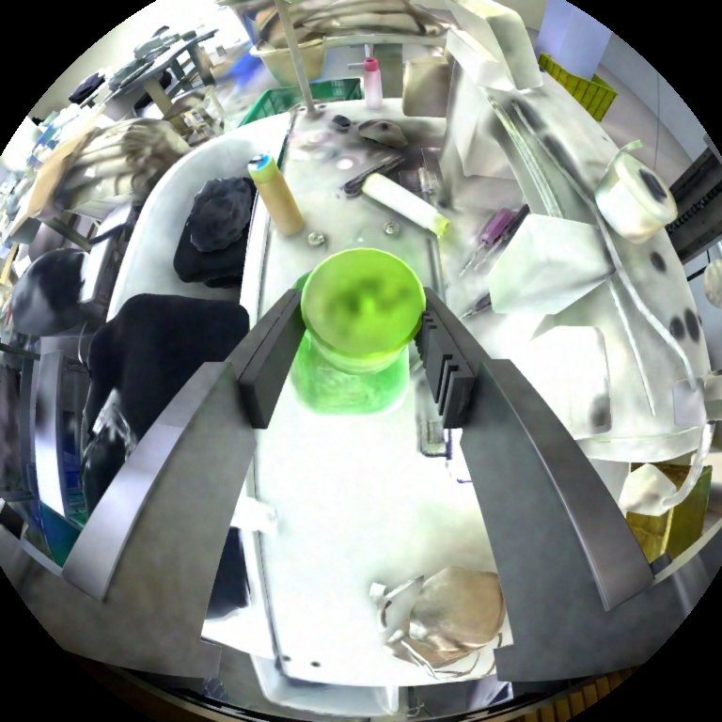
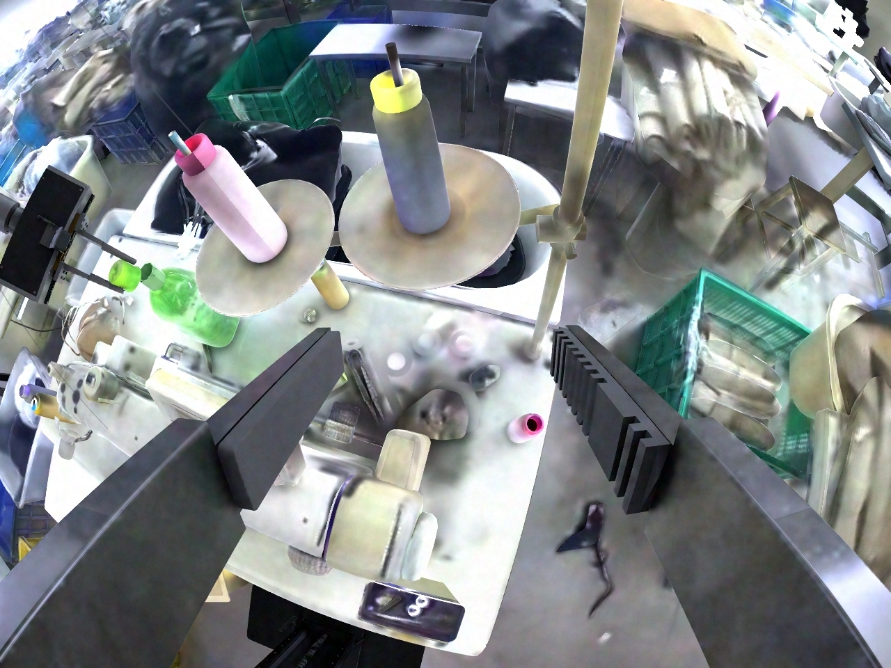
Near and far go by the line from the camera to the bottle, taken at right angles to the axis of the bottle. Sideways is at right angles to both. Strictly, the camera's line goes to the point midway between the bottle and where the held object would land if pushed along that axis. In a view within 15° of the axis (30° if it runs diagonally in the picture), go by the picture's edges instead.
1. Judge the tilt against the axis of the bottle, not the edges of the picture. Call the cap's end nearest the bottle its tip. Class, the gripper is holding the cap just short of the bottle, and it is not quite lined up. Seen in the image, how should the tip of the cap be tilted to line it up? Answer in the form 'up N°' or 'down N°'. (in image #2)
down 4.0°
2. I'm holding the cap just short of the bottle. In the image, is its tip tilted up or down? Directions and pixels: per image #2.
Up
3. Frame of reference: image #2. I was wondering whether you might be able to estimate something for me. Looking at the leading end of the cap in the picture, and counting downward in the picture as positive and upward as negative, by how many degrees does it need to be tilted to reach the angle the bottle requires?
+4.0°
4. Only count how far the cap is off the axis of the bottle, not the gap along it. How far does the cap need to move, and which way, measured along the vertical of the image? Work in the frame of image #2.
18 mm toward the top
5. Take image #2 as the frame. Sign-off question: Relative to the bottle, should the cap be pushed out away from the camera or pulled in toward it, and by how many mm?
In toward the camera, 11 mm
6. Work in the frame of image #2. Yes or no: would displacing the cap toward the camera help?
Yes
